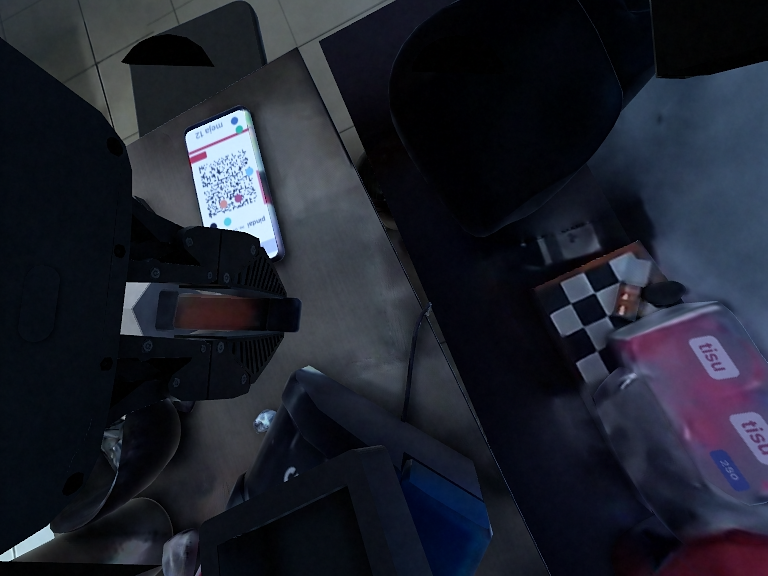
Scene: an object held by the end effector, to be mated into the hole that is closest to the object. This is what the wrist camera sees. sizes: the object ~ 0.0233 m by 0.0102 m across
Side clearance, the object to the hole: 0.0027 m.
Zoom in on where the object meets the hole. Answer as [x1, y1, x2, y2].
[110, 180, 320, 390]
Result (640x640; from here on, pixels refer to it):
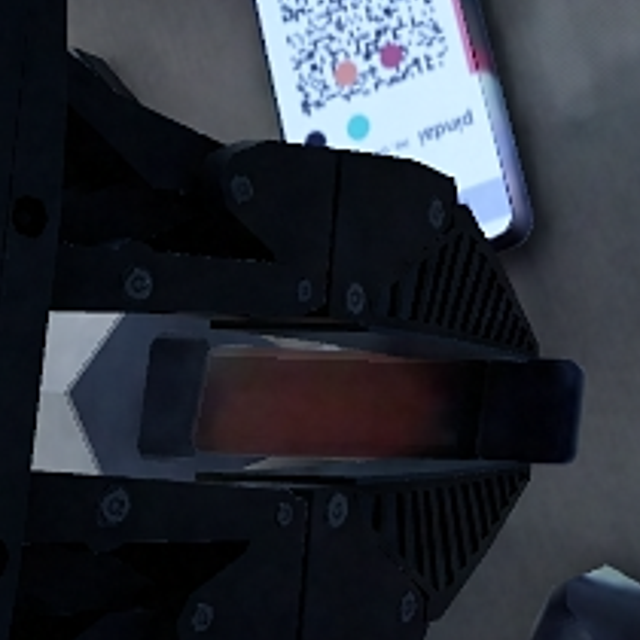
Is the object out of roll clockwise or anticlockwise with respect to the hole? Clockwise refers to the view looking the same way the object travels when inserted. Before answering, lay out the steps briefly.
Across its leading end, its midline runs from (196, 451) to (217, 348)
Matched to the hole, that would run from (201, 451) to (212, 347)
So it's rolled about 7° clockwise
Final answer: Clockwise
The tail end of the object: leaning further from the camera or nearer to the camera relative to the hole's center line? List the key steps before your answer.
If it were straight, the object would be seen about 46° from end-on
It's seen about 53° from end-on
Its tail end leans 53 - 46 = 7° further from the camera, so its leading end points nearer to the camera
Final answer: Further
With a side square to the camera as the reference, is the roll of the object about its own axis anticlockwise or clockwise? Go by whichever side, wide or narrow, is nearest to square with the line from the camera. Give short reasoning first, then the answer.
Across its leading end, its midline runs from (196, 451) to (217, 348)
Square to the camera, that would run from (201, 451) to (212, 347)
So it's rolled about 8° clockwise
Final answer: Clockwise
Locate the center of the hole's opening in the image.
(175, 397)
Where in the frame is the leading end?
(207, 399)
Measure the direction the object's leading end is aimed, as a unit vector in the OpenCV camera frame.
[-1.00, -0.03, 0.05]
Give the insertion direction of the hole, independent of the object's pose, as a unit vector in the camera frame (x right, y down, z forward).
[-0.99, -0.03, 0.17]
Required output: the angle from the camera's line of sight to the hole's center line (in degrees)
45
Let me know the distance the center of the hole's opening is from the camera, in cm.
24.9 cm
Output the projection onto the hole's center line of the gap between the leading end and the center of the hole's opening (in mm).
7.7
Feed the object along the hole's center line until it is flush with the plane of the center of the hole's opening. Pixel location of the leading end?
(176, 397)
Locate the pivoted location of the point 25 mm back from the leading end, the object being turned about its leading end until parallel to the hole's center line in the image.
(309, 404)
